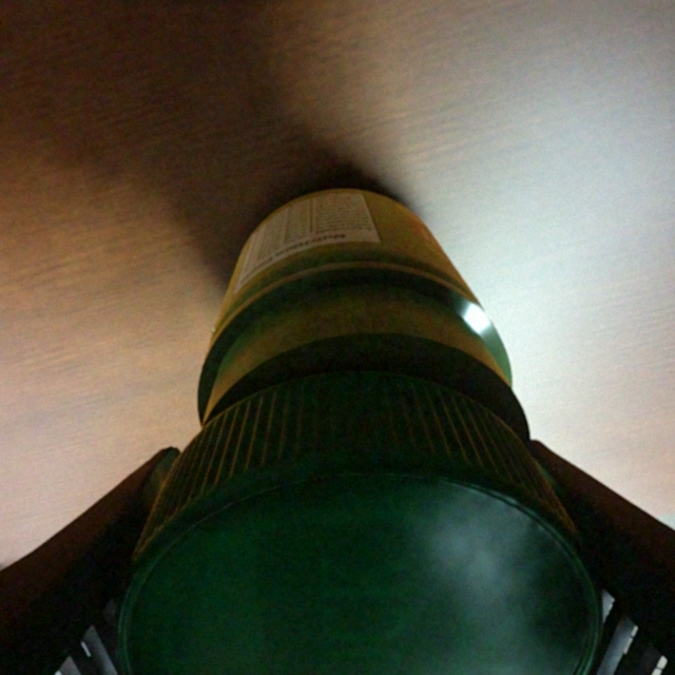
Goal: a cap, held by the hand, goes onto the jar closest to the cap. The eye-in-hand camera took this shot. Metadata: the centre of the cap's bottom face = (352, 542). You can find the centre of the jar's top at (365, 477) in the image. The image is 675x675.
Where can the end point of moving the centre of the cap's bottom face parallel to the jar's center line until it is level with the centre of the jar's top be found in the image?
(350, 507)
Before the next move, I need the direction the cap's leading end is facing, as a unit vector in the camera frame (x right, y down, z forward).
[-0.03, -0.39, 0.92]
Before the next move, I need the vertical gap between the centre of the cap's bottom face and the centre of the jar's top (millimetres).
7.2 mm
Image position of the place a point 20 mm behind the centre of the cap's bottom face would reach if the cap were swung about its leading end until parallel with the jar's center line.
(363, 672)
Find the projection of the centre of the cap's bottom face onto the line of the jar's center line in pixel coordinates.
(369, 510)
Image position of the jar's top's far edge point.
(373, 575)
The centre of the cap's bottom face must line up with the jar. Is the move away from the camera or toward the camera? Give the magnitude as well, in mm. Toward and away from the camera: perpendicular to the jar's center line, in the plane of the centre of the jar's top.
toward, 7.8 mm
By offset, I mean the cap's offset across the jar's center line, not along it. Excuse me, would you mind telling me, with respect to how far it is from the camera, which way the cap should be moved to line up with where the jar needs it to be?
Nearer the camera
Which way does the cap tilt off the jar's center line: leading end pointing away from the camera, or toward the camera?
away
